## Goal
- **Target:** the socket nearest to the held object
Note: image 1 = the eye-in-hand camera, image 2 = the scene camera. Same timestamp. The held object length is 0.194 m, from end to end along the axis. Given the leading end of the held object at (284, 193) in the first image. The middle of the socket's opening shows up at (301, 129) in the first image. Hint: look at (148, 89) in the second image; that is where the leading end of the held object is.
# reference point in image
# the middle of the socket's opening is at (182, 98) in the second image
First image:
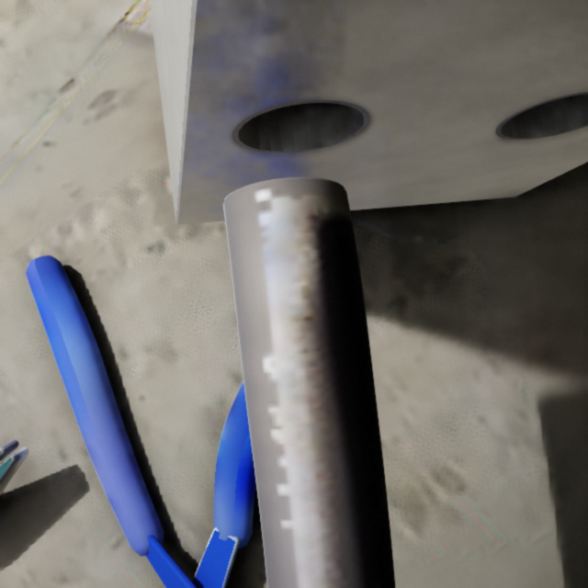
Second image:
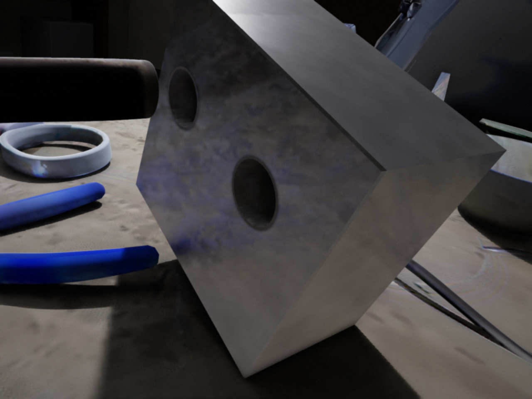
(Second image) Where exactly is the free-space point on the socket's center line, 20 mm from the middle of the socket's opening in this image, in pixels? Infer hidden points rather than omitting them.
(122, 99)

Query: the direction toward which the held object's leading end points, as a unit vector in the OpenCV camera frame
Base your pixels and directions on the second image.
[0.79, -0.15, 0.60]

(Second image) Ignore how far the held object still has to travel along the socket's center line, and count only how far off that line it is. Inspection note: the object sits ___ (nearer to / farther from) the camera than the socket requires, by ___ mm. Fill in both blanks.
Farther from, 3.2 mm

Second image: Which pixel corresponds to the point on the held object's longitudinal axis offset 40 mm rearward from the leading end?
(4, 89)

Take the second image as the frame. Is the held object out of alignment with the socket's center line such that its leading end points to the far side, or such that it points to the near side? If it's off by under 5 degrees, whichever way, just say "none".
none

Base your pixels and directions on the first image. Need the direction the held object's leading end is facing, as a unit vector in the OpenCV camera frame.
[-0.13, -0.99, 0.08]

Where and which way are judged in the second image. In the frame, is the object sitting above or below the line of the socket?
Above

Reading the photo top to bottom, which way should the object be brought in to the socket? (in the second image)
Toward the bottom

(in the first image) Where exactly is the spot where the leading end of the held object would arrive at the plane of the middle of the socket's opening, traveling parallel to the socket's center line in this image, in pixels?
(275, 129)

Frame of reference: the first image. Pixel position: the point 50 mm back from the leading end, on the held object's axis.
(328, 537)

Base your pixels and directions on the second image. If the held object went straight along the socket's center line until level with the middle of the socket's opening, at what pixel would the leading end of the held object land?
(177, 90)

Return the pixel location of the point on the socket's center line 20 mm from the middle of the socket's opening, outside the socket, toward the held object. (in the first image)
(319, 257)

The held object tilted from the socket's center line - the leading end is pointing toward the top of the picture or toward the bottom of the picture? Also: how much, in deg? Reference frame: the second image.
Up, 1 degree
